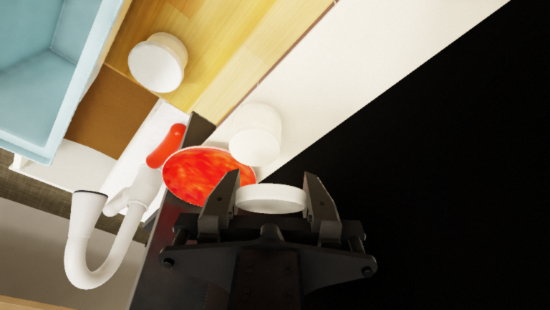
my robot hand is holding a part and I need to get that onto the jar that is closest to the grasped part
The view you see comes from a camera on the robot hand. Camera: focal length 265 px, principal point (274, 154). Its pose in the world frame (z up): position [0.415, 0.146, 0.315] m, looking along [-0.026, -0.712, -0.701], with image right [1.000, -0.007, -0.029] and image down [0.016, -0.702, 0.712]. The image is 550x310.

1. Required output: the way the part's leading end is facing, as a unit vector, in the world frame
[0.01, 0.37, -0.93]
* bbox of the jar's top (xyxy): [229, 130, 279, 166]

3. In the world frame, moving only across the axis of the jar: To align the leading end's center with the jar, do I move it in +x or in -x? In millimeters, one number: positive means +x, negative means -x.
-14.4

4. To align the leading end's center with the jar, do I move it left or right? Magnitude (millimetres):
14.2 mm left

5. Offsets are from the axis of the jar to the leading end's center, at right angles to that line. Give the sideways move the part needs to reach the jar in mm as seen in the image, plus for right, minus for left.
-14.2 mm

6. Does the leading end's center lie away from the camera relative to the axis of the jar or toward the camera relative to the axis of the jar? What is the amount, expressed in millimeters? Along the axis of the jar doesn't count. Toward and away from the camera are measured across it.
3.6 mm toward
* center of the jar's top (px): (254, 149)

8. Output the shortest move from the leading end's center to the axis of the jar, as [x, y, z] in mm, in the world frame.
[-14.4, -2.2, 0.0]
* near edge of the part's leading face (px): (274, 183)

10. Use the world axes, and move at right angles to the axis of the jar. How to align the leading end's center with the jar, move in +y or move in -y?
-y
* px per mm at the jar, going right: 1.3
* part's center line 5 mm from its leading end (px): (270, 201)
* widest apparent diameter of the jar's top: 51 px
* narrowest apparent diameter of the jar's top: 36 px
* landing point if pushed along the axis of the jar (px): (273, 147)

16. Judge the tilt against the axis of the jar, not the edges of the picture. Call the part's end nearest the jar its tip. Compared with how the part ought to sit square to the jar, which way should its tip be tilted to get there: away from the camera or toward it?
Away from the camera

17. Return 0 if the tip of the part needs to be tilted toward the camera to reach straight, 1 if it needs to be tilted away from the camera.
1

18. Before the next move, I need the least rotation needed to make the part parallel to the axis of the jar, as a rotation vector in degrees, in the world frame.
[-22, 1, 0]
